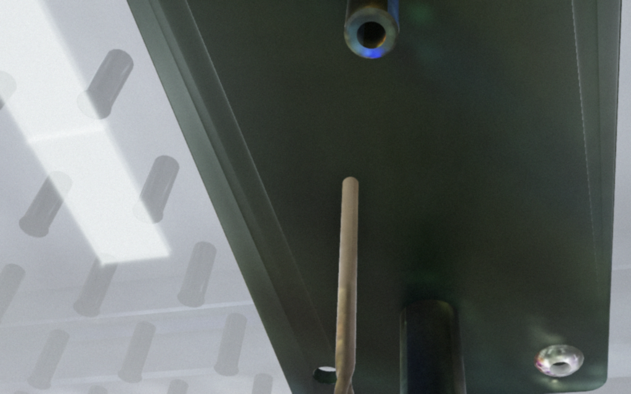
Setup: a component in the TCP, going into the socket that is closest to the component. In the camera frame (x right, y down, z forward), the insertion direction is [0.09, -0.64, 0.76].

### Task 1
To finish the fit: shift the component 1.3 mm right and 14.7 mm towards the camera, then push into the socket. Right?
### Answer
Not yet. Swing the component's back end 3.1° towards the camera, pivoting on its leading end. Then make that move, and push it straight in.
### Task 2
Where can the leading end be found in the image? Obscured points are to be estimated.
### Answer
[350, 181]
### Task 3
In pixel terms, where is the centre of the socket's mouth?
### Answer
[371, 35]
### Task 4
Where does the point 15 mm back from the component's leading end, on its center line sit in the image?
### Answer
[347, 272]
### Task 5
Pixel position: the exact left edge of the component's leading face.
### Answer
[342, 181]
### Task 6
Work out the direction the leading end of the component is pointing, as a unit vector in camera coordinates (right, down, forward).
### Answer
[0.05, -0.69, 0.73]
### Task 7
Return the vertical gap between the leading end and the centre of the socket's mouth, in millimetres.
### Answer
10.8 mm
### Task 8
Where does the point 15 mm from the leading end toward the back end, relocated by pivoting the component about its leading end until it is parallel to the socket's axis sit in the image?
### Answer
[343, 267]
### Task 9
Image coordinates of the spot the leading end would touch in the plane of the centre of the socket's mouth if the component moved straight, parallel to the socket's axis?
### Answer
[354, 132]
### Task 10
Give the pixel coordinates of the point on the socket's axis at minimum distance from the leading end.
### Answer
[368, 80]
